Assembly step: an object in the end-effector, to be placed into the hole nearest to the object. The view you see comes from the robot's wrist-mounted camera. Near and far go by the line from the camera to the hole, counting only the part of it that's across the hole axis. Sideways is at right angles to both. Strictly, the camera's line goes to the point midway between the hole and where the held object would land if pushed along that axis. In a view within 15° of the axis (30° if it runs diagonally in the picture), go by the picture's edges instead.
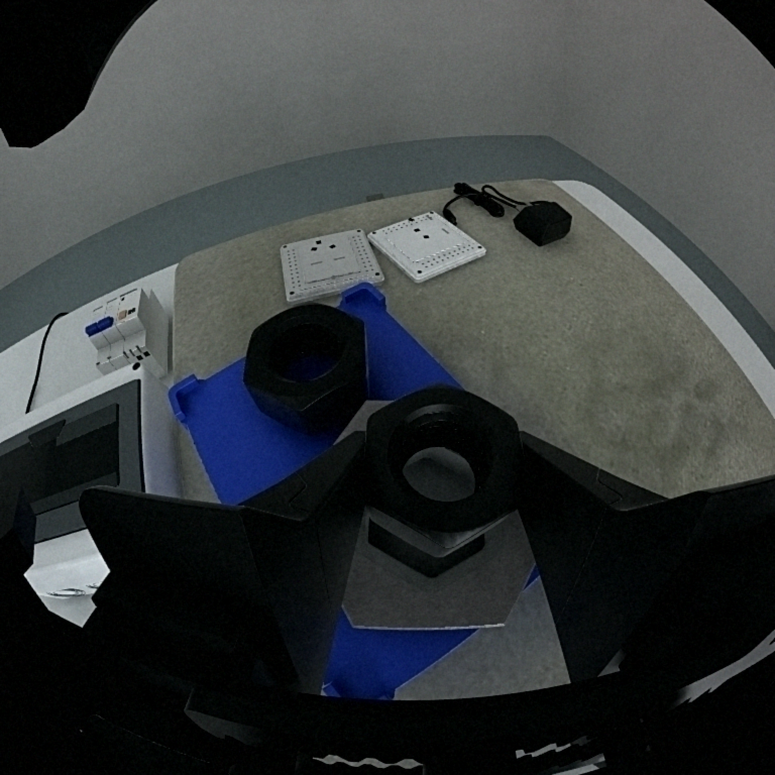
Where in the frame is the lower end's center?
(436, 485)
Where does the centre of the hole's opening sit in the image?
(430, 506)
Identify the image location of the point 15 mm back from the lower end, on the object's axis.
(441, 470)
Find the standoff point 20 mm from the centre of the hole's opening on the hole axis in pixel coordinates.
(436, 489)
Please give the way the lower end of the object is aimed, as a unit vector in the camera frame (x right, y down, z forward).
[0.02, 0.53, 0.85]
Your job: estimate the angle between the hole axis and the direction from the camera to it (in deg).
15
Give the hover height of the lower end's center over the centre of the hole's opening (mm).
13.8
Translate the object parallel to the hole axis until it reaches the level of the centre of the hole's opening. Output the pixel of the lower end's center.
(432, 497)
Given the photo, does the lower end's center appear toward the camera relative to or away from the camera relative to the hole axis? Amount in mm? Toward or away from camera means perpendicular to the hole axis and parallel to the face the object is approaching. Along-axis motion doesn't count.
3.4 mm away
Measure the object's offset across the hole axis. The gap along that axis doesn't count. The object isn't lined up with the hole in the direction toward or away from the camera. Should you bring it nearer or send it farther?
Nearer
